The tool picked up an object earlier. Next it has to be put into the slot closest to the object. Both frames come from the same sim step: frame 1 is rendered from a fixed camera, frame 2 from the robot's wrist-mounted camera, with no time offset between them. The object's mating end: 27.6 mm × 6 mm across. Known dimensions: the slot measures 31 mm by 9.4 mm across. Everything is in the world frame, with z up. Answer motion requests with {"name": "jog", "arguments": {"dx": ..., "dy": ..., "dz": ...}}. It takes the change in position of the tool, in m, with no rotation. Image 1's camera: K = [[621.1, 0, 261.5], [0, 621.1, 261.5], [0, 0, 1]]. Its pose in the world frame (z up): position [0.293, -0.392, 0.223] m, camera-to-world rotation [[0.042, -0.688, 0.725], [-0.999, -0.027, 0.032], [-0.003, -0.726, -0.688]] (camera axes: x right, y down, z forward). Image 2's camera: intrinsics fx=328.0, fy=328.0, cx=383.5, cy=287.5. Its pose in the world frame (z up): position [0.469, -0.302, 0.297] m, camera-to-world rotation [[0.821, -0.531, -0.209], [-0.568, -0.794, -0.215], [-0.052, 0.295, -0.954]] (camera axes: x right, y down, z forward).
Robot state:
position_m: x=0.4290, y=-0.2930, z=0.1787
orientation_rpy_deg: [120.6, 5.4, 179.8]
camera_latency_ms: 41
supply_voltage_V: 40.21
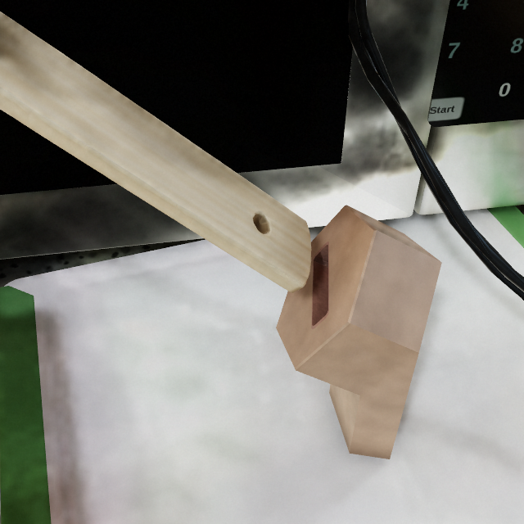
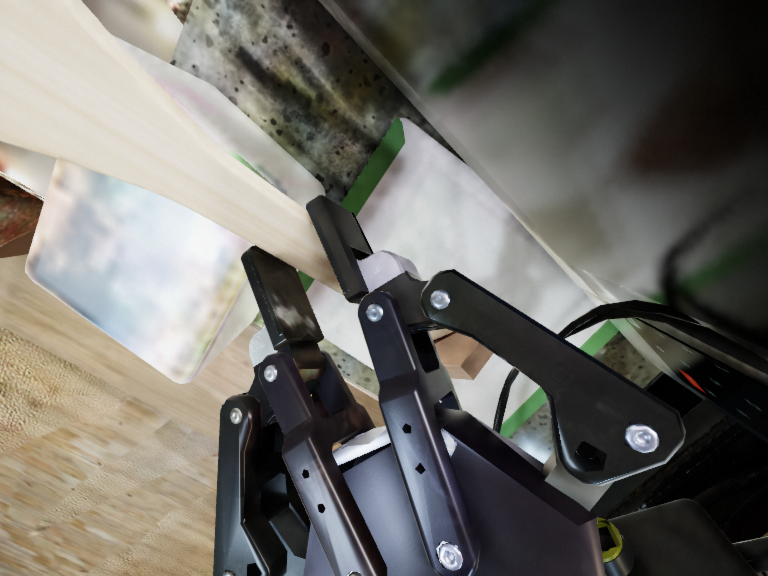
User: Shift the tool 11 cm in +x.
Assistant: {"name": "jog", "arguments": {"dx": 0.1100, "dy": 0.0000, "dz": 0.0000}}
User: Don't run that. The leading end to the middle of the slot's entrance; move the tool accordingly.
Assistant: {"name": "jog", "arguments": {"dx": -0.0005, "dy": -0.0052, "dz": -0.0099}}
